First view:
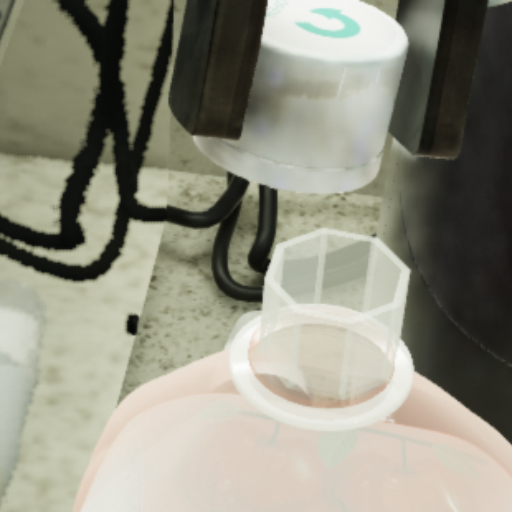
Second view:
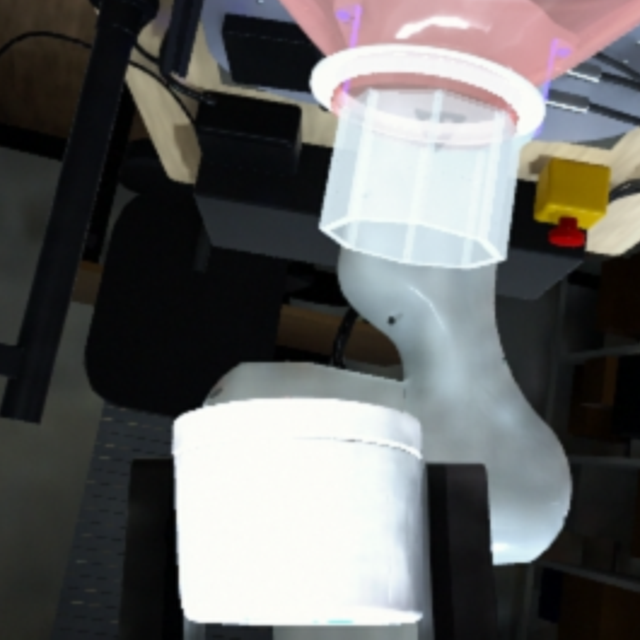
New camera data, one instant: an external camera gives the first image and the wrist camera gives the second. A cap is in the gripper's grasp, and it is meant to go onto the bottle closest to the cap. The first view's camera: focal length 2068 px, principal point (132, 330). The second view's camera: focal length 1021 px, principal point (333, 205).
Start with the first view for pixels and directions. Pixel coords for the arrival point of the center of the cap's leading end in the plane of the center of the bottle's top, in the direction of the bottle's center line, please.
(274, 271)

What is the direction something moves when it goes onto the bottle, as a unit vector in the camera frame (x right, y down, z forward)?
[-0.02, 0.74, 0.67]

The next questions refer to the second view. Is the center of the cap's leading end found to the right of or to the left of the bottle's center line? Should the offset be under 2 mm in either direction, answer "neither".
left

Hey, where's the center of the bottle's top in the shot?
(412, 244)

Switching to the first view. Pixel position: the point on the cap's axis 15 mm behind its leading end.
(305, 66)

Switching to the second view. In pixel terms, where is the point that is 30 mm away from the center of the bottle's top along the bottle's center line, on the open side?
(376, 471)

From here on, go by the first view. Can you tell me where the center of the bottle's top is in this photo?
(338, 274)

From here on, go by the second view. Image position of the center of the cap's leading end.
(297, 425)

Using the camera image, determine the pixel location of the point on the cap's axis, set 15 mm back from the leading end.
(296, 549)

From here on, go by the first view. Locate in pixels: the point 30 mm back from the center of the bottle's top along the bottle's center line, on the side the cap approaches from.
(355, 133)

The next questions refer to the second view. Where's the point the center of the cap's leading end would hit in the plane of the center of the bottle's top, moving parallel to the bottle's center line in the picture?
(333, 227)

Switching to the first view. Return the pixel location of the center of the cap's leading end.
(285, 149)

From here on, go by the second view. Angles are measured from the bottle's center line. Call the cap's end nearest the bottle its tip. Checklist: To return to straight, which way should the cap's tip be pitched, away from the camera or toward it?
The tip should be pitched 9° toward the camera.

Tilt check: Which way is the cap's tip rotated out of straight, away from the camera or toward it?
The tip is rotated 9° away from the camera.

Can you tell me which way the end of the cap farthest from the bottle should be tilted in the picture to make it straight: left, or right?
Left

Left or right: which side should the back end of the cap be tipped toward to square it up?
Left

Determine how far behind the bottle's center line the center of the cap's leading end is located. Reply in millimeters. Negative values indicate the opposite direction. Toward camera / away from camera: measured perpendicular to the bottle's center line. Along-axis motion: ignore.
-1.8

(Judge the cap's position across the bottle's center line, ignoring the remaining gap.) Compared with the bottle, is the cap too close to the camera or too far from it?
Too close

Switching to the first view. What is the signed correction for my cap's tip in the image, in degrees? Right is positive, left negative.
7°

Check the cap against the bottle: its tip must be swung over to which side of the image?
Right
